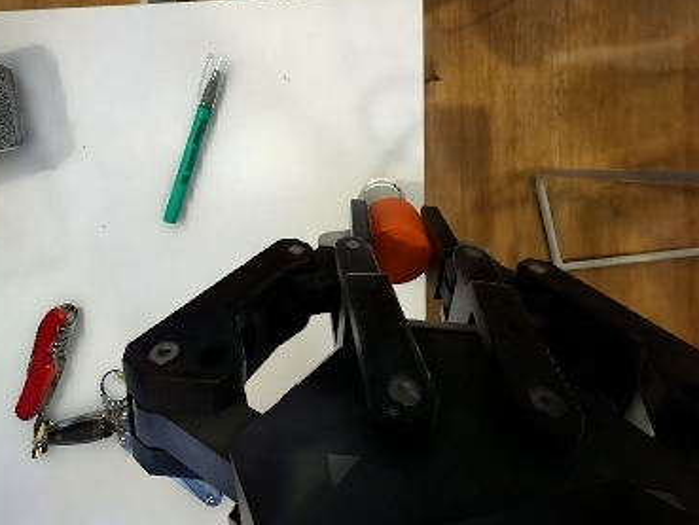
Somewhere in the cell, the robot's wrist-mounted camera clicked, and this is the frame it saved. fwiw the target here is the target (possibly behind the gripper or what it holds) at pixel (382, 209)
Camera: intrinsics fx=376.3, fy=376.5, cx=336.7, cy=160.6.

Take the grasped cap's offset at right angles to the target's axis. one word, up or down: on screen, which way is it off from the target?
down
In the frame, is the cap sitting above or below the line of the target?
Below
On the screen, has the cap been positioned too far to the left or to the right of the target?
It has been positioned too far to the right.
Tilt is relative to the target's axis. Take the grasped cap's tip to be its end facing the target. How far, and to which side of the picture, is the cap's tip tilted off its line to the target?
4° to the left
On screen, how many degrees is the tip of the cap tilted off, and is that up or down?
20°, up
